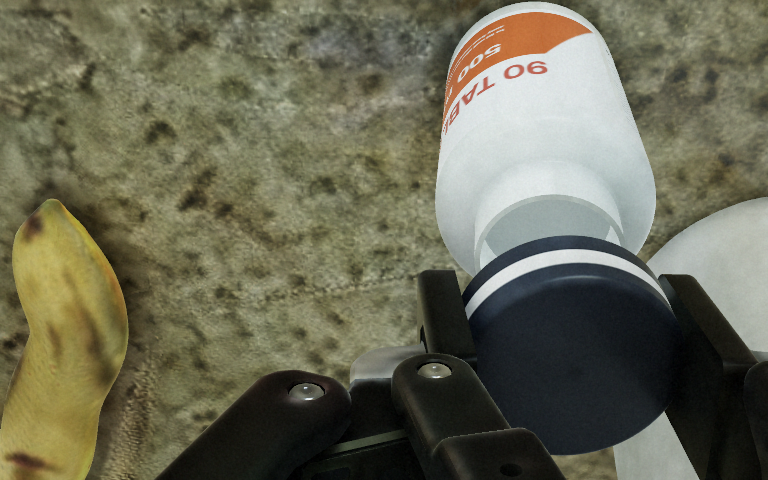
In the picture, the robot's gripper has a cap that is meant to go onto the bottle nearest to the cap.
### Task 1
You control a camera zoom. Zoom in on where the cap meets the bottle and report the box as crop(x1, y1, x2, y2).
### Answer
crop(340, 100, 680, 440)
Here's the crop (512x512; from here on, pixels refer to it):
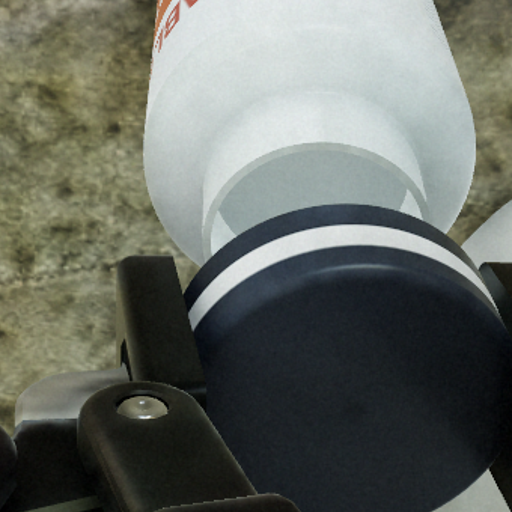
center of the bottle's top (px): x=316, y=241
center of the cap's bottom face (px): x=329, y=340
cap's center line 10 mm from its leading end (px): x=343, y=389
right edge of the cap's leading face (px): x=491, y=315
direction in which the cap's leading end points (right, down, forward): [0.00, -0.50, 0.87]
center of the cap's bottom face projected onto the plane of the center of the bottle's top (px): x=317, y=241
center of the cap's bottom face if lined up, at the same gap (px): x=328, y=340

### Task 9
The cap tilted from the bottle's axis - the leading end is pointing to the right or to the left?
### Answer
left

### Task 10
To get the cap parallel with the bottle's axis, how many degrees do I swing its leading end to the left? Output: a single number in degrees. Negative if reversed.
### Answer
-5

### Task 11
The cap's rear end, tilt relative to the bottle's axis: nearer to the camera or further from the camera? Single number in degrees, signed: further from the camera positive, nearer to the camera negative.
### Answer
0
